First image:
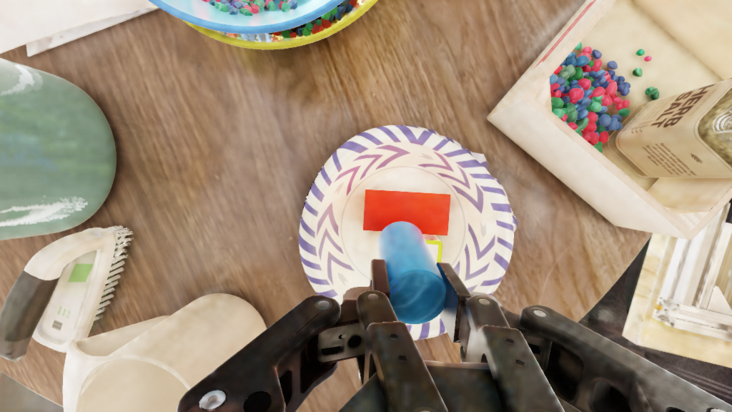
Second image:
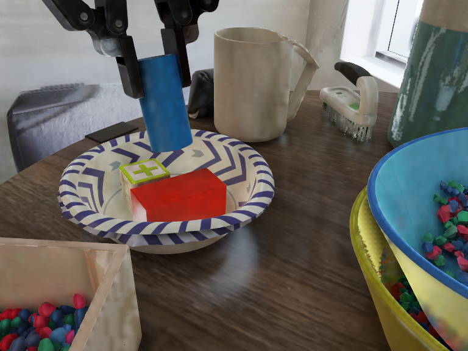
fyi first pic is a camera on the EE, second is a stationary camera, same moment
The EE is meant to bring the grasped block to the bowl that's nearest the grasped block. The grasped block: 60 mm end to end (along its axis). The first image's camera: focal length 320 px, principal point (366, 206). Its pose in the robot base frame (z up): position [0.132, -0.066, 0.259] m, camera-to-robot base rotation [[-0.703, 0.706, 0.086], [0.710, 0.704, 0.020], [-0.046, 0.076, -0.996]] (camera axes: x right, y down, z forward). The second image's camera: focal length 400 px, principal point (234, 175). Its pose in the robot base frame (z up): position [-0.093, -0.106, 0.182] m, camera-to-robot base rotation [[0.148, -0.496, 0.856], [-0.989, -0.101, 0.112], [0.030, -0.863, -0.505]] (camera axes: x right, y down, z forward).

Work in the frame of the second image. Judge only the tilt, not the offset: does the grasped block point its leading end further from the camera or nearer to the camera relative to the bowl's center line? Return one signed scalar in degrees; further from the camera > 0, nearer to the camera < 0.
-11

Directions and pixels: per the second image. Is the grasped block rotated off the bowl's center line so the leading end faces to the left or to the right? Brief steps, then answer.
Leading end at (172, 145)
50 mm back along its center line: (155, 73)
If it were straight, that would be at (168, 74)
The difference has a component of 12.7 px to the left
At about 1.57 px/mm, that's 12.7 / 1.57 = 8.1 mm
Its rear end leans asin(8.1 / 50) = 9° that way, so its leading end points to the right
So: Right

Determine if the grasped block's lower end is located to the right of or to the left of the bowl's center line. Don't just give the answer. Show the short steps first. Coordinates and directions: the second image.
Leading end at (172, 145), bowl at (170, 170)
Gap along the axis ≈ 18.7 mm
Pushed straight in, it lands at (173, 169)
Its miss has a component of 3.2 px to the right
Scale that way ≈ 1.41 px/mm
Offset = 3.2 / 1.41 = 2.3 mm
So: Right

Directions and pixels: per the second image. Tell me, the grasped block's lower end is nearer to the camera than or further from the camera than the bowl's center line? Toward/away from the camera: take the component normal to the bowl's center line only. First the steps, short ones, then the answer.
Leading end at (172, 145), bowl at (170, 170)
Gap along the axis ≈ 18.7 mm
Pushed straight in, it lands at (173, 169)
Its miss has a component of 1.1 px further from the camera
Scale that way ≈ 0.68 px/mm
Offset = 1.1 / 0.68 = 1.6 mm
So: Further
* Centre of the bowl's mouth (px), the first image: (403, 236)
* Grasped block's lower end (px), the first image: (400, 242)
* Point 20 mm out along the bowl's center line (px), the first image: (405, 242)
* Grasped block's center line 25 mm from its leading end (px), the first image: (405, 261)
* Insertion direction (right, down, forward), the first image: [0.05, -0.08, 1.00]
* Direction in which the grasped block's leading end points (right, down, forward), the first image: [-0.01, -0.31, 0.95]
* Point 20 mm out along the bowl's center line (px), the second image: (169, 145)
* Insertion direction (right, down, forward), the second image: [-0.03, 0.86, 0.51]
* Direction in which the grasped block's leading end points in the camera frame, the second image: [0.16, 0.92, 0.35]
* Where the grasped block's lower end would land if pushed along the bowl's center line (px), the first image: (399, 237)

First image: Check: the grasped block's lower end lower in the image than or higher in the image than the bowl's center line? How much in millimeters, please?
0.4 mm lower

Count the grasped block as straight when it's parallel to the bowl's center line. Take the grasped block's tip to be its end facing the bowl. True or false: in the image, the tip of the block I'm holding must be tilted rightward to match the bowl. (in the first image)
True

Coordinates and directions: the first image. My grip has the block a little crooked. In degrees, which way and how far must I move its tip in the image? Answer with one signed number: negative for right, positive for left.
-3°
